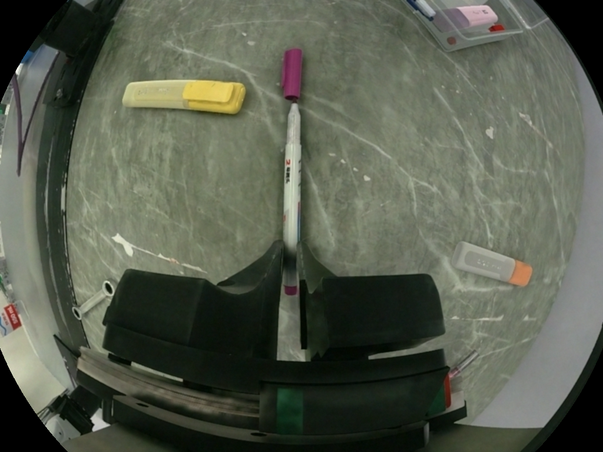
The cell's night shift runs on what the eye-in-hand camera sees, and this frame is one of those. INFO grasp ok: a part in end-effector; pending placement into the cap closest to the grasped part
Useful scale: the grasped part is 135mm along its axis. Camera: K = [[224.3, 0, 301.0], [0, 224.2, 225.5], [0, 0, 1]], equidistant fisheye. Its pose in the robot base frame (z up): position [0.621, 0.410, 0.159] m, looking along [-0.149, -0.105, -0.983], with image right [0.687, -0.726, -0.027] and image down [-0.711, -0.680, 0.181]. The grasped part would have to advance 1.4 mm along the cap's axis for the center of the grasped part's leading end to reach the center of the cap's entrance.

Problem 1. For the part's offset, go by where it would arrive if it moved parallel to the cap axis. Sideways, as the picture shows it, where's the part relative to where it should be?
Too far right
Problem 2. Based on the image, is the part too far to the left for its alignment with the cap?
No
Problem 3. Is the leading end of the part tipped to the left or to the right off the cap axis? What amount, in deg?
0.9° left
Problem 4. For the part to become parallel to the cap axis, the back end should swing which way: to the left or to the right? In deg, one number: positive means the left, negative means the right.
0.9
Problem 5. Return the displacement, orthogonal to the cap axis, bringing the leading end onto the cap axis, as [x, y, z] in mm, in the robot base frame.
[-1.7, 2.0, -4.3]
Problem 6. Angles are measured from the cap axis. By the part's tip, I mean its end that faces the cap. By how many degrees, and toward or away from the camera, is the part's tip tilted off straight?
3.8 degrees, away from the camera.
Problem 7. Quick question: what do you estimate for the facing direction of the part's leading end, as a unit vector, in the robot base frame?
[0.74, 0.67, -0.06]
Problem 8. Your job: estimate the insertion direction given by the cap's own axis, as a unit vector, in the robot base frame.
[0.75, 0.66, 0.00]
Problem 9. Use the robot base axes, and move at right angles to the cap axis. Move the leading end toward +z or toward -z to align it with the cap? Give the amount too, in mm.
4 mm -z
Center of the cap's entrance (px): [291, 97]
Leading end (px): [294, 97]
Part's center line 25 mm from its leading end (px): [293, 130]
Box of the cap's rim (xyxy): [284, 95, 298, 100]
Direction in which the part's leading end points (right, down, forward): [0.02, -0.99, -0.12]
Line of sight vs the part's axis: 64.1°
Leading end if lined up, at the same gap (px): [291, 99]
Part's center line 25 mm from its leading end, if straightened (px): [293, 131]
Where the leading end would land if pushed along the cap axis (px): [294, 95]
